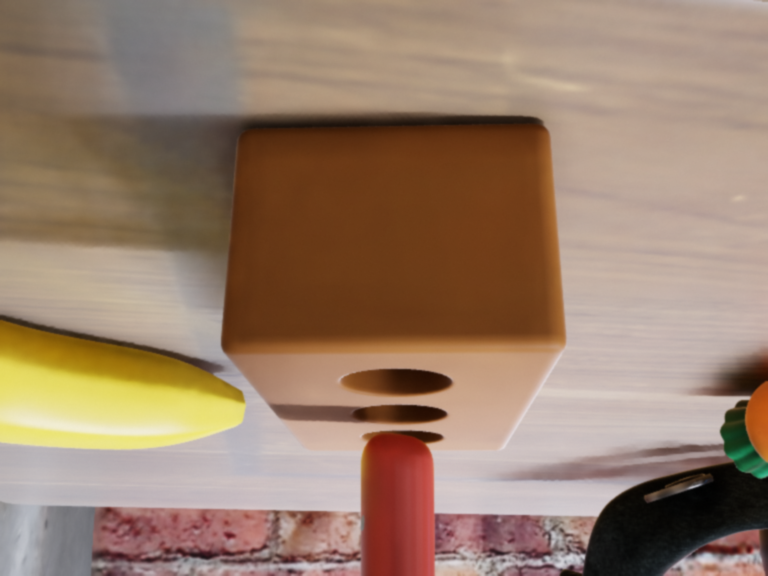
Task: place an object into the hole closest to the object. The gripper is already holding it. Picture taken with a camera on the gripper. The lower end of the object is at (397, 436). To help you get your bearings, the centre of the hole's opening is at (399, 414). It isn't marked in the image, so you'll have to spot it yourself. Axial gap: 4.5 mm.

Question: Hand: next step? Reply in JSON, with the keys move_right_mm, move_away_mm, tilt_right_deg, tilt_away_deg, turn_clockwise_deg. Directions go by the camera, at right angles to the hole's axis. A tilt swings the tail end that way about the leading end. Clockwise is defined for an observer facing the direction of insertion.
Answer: {"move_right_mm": 0.5, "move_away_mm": -0.4, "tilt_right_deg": 4, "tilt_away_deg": 5, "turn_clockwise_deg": 0}
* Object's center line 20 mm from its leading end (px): (389, 534)
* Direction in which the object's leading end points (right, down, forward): [0.08, -0.89, 0.44]
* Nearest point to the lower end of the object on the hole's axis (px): (399, 435)
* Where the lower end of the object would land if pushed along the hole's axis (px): (397, 414)
